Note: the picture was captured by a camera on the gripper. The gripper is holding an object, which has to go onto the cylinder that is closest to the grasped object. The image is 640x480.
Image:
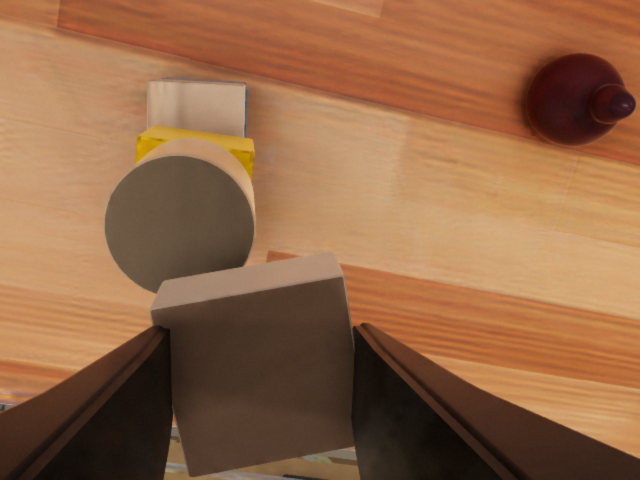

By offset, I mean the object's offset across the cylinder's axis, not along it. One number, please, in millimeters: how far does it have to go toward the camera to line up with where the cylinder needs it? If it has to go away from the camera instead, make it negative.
+12.7 mm

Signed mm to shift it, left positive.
17.9 mm

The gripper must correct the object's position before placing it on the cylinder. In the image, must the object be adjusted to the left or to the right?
To the left

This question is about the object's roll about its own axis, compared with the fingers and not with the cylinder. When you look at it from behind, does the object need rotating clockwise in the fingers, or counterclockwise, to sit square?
clockwise

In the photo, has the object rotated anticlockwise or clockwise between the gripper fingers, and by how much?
It has rotated 11° anticlockwise between the fingers.

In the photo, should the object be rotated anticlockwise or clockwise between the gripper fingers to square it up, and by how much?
It should be rotated 11° clockwise between the fingers.
